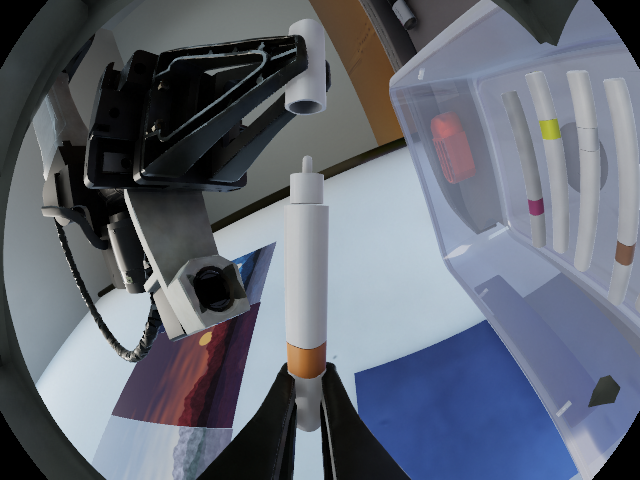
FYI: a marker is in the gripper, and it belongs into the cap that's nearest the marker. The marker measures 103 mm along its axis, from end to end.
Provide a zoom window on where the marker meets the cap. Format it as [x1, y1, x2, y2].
[210, 0, 440, 230]
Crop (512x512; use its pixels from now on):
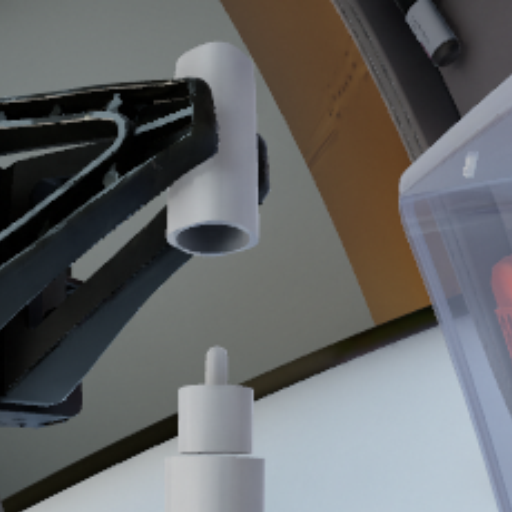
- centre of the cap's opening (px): [213, 239]
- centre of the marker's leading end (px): [217, 346]
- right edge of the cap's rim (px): [250, 239]
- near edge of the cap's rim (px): [212, 223]
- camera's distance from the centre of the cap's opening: 8.7 cm
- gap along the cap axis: 18 mm
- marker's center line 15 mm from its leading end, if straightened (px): [217, 452]
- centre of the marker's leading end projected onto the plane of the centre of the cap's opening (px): [217, 232]
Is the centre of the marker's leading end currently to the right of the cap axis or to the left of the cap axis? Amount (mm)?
right, 1 mm
